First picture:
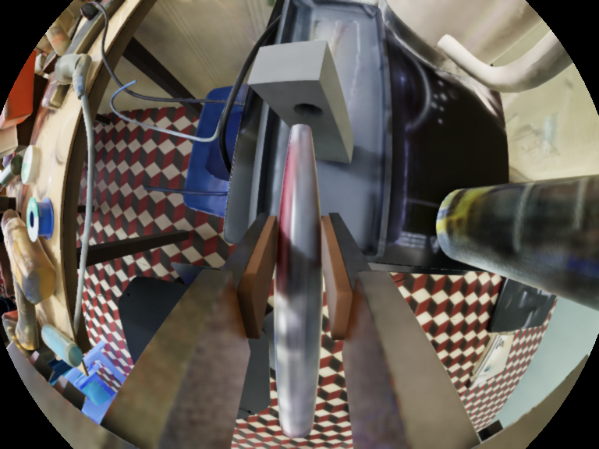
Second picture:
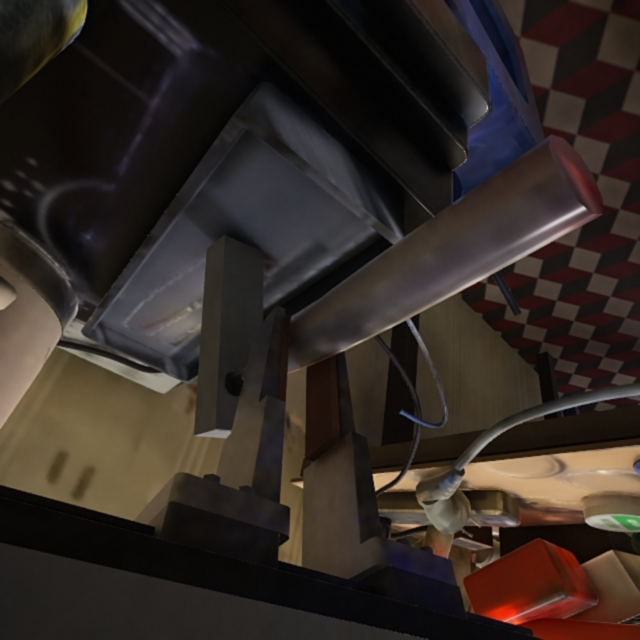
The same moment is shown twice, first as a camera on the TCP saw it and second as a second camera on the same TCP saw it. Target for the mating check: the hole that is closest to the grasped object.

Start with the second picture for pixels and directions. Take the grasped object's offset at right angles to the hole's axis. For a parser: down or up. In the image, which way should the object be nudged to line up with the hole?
down
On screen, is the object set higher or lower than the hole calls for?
higher
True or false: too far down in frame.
False
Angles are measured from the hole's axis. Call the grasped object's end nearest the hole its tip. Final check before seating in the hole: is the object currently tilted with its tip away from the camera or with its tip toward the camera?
It is tilted with its tip 8.6° away from the camera.
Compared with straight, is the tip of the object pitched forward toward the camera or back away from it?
The tip is pitched back away from the camera.
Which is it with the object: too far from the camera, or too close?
Too far from the camera, 3.1 mm.
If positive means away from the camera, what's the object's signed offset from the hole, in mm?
+3.1 mm
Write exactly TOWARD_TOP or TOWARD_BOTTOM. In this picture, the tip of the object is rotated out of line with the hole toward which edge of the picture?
TOWARD_BOTTOM
